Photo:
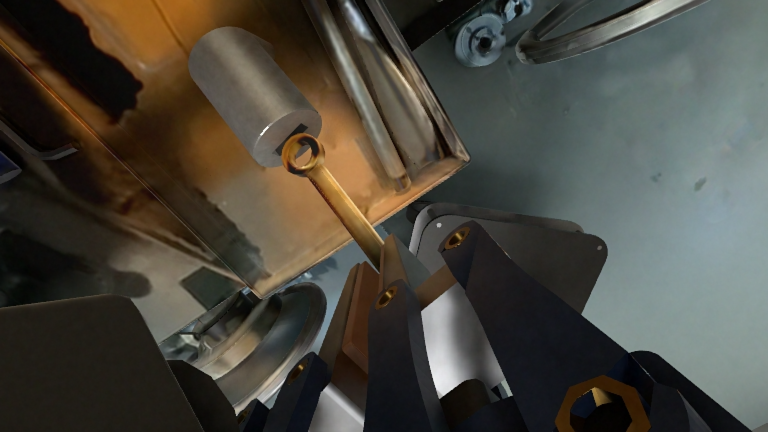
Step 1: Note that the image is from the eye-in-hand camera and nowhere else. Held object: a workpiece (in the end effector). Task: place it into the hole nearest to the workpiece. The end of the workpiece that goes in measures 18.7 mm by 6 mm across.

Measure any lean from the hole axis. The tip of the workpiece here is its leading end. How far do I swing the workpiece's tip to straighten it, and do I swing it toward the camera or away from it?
5°, toward the camera

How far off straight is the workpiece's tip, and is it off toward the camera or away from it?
5°, away from the camera
